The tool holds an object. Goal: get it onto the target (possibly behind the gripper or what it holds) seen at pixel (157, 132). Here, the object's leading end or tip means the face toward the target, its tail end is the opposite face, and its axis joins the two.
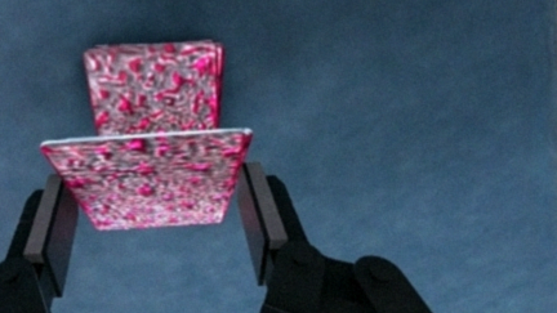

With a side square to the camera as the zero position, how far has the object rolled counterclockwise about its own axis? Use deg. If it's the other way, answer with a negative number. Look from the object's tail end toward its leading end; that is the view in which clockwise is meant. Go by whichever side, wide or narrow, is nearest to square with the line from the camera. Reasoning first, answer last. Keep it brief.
Across its leading end, its midline runs from (84, 191) to (235, 182)
Square to the camera, that would run from (84, 190) to (235, 183)
So it's rolled about 1° counterclockwise
Answer: 1
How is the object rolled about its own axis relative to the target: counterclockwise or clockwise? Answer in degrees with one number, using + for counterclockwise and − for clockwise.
-1
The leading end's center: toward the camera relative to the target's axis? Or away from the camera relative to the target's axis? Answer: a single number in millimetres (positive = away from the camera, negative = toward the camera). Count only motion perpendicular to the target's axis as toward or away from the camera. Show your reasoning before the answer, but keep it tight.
Leading end at (160, 187), target at (157, 132)
Gap along the axis ≈ 42.6 mm
Pushed straight on, it lands at (157, 130)
Its miss has a component of 1.6 px toward the camera
Scale that way ≈ 1.72 px/mm
Offset = 1.6 / 1.72 = 0.9 mm
Answer: -0.9
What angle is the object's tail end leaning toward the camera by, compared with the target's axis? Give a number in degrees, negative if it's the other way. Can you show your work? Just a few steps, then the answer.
If it were straight, the object would be seen about 40° from end-on
It's seen about 68° from end-on
Its tail end leans 68 - 40 = 28° away from the camera, so its leading end points toward the camera
Answer: -28
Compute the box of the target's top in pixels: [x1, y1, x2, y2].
[80, 39, 218, 204]
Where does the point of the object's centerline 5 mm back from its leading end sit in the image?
(160, 198)
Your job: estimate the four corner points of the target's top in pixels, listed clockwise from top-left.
(80, 49), (218, 39), (216, 196), (109, 204)
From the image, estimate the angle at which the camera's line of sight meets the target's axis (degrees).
32°
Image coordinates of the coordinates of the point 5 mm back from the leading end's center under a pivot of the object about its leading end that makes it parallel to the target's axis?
(160, 195)
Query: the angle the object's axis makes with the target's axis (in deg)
28°
